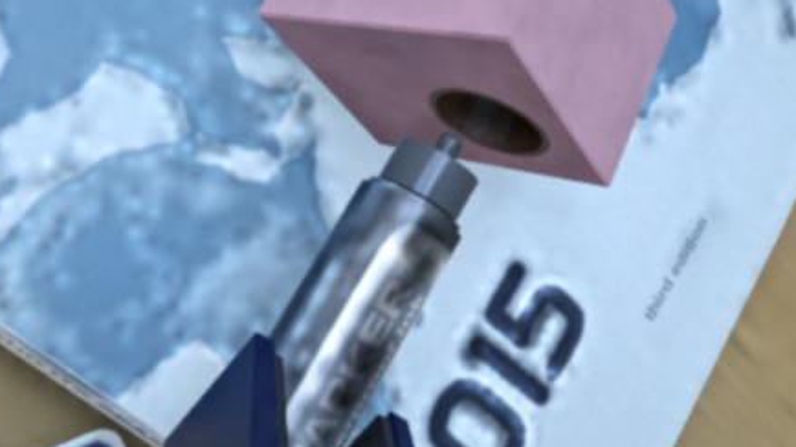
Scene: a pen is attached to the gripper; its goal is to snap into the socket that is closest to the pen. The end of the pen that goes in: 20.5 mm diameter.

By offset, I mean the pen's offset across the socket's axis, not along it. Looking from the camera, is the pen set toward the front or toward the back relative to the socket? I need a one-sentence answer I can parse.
It is set toward the front.

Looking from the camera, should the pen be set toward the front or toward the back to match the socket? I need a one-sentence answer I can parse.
It should be set toward the back.

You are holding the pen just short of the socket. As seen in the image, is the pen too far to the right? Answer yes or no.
No

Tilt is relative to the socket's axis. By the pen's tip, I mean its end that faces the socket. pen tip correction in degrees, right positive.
-6

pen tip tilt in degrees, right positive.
6

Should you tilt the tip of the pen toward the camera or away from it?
away

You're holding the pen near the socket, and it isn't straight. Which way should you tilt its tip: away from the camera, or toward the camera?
away
